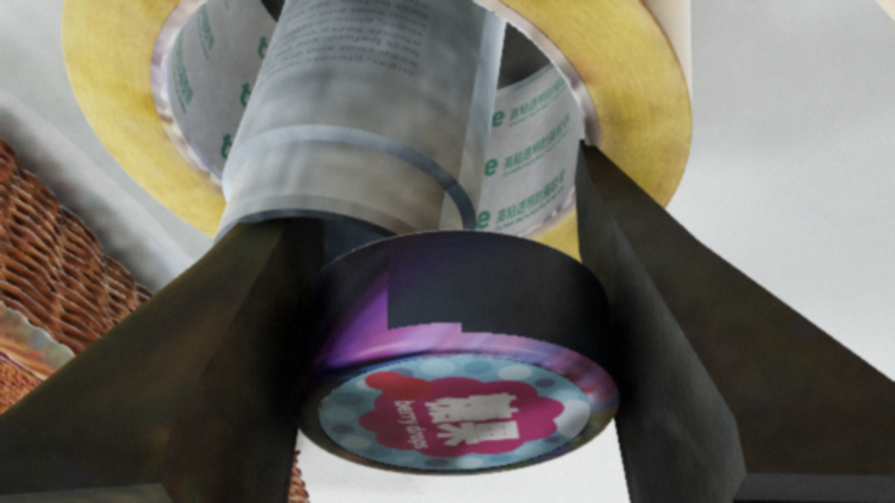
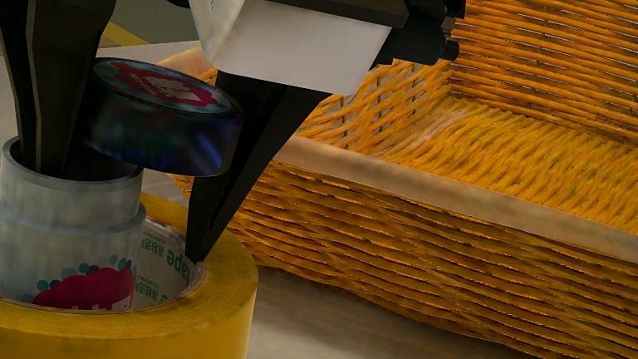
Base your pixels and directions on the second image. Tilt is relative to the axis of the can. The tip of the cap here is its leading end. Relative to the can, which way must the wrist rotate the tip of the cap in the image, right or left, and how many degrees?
Right, 8 degrees

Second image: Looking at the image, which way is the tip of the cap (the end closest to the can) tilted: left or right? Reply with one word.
left

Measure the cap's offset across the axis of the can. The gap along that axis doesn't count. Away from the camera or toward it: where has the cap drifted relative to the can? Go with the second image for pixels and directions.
Away from it

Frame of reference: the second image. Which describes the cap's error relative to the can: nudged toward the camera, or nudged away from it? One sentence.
It's nudged away from the camera.

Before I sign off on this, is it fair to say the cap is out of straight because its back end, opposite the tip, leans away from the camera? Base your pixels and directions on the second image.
Yes

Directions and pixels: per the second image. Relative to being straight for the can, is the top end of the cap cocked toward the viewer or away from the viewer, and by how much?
Away from the viewer, 4°

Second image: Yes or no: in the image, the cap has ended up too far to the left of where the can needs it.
No

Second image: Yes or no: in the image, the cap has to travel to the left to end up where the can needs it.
Yes
